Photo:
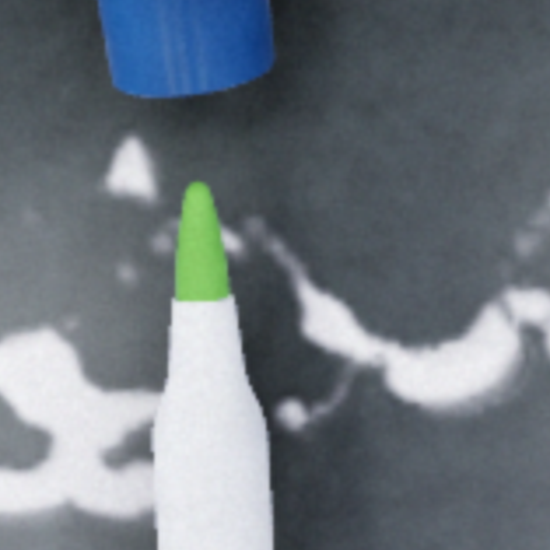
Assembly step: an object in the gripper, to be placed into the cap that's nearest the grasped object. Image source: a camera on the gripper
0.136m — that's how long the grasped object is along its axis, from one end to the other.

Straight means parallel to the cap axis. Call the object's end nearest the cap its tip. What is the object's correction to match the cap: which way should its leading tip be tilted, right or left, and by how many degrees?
Left, 5 degrees

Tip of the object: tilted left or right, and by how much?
Right by 5°

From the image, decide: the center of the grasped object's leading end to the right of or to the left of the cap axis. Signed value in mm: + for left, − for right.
0.7

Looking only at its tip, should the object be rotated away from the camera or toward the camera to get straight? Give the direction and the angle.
Toward the camera, 10°

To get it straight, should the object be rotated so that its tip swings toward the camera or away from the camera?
Toward the camera

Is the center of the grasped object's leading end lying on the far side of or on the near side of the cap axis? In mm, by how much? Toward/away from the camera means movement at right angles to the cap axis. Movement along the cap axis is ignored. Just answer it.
near side, 3.5 mm

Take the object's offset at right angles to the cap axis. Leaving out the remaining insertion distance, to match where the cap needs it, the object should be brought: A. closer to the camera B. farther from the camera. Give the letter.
B
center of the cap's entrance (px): (193, 71)
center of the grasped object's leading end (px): (197, 181)
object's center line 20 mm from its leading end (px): (211, 471)
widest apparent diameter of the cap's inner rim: 141 px
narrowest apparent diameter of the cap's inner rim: 40 px
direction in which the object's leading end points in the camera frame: [-0.05, -0.92, -0.38]
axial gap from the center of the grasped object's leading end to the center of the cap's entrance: 6.2 mm
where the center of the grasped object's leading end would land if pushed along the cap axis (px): (184, 88)
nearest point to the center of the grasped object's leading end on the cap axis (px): (205, 162)
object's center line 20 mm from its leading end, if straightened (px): (234, 449)
